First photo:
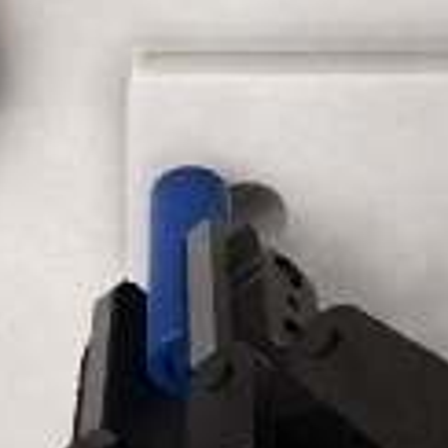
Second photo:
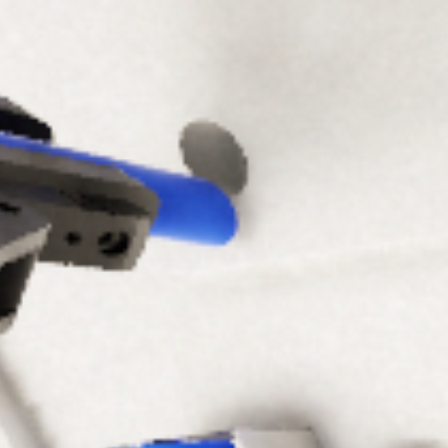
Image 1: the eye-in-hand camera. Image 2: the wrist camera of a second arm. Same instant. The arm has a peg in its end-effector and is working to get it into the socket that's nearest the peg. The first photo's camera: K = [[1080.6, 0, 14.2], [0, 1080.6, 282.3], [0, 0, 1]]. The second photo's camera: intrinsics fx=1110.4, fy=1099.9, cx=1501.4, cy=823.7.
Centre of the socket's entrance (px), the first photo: [246, 218]
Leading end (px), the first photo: [189, 197]
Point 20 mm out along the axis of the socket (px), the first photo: [251, 271]
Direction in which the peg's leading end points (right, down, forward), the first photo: [0.10, -0.65, 0.75]
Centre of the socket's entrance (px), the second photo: [213, 157]
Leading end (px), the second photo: [203, 212]
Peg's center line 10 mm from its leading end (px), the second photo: [161, 203]
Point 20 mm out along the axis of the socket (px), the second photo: [118, 139]
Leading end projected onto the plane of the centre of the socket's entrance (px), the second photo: [215, 214]
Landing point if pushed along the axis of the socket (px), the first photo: [188, 191]
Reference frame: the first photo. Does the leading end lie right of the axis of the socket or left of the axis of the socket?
Left
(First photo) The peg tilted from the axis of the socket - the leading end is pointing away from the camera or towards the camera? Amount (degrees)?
Towards, 7°
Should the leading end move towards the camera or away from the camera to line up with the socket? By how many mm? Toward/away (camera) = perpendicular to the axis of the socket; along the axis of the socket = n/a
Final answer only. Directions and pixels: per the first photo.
Away, 7 mm
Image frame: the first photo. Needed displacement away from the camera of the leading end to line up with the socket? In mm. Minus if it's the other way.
7
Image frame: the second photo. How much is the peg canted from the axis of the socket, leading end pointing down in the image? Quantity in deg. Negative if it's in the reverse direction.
3
